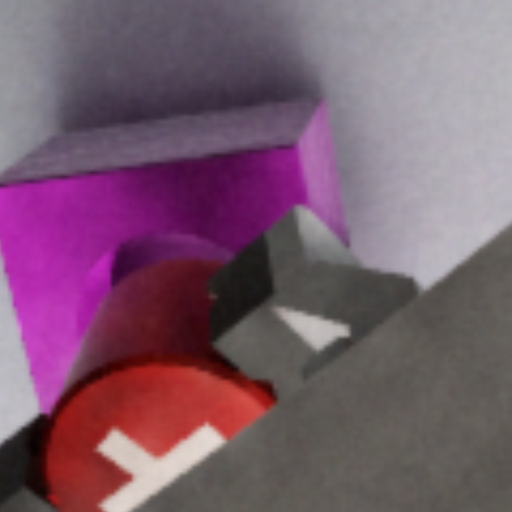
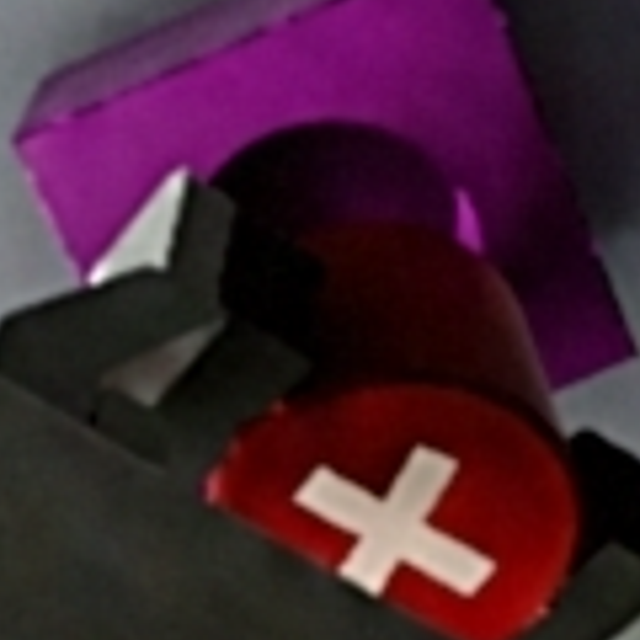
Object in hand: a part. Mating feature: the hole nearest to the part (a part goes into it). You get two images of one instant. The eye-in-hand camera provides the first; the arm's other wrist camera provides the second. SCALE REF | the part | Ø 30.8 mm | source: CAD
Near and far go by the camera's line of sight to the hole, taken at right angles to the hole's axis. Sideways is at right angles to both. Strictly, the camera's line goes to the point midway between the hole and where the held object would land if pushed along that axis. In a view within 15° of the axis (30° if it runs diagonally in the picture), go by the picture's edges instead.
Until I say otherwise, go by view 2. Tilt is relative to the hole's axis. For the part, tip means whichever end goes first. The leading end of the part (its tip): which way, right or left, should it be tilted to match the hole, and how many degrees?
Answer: Left, 2°
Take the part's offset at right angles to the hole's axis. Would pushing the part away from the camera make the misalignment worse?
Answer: Yes
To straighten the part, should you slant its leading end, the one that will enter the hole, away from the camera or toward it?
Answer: away
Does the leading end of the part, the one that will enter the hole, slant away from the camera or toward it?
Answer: toward
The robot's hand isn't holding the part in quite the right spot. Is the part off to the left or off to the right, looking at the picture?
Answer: It's off to the right.
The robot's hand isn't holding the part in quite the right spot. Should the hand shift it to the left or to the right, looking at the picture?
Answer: It should shift it to the left.
